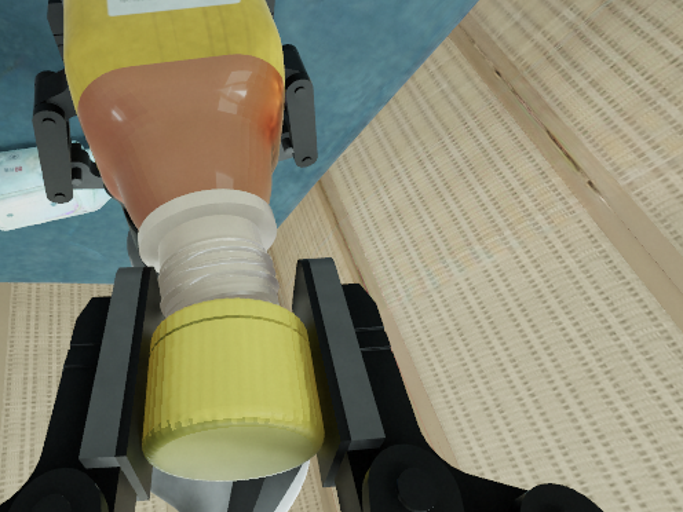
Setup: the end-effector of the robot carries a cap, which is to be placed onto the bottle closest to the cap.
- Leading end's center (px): [229, 341]
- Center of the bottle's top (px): [224, 316]
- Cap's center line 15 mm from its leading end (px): [233, 417]
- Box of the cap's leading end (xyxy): [151, 295, 306, 377]
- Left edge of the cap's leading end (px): [152, 348]
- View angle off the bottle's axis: 69°
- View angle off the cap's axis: 60°
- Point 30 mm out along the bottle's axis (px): [254, 468]
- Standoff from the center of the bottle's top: 7.5 mm
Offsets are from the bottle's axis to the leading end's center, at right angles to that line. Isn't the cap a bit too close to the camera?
Yes
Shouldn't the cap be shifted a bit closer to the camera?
No
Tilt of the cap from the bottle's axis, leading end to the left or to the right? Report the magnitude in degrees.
8° right
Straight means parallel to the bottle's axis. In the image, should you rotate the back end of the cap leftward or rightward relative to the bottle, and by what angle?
Rightward, 8°
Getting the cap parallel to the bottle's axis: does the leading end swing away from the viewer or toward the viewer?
Toward
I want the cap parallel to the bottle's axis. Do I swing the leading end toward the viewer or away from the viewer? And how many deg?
12° toward
